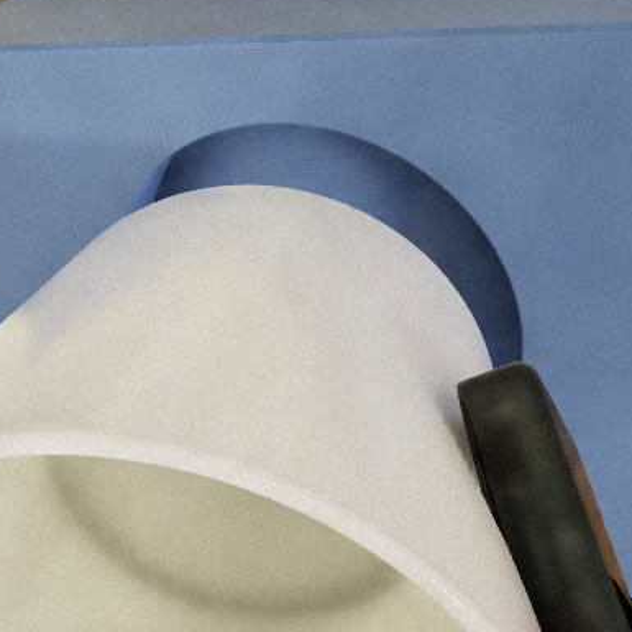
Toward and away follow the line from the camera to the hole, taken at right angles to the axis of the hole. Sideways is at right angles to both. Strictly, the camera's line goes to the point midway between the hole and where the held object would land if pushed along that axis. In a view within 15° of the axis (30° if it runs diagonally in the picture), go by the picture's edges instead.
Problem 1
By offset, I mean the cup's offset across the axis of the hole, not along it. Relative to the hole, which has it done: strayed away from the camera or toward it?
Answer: toward
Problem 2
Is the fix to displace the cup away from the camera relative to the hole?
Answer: Yes
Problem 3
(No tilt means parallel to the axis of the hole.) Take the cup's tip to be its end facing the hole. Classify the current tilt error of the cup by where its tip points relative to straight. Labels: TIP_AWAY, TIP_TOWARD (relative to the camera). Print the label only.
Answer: TIP_AWAY
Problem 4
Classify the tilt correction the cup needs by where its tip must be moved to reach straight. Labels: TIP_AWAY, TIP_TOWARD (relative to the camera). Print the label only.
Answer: TIP_TOWARD
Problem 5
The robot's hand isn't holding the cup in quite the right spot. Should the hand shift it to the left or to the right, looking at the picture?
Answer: It should shift it to the left.
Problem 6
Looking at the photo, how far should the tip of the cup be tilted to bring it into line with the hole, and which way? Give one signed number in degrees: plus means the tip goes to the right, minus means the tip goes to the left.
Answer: 6°
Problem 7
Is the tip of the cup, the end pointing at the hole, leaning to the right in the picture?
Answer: No
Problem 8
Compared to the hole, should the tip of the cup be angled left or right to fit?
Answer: Right.
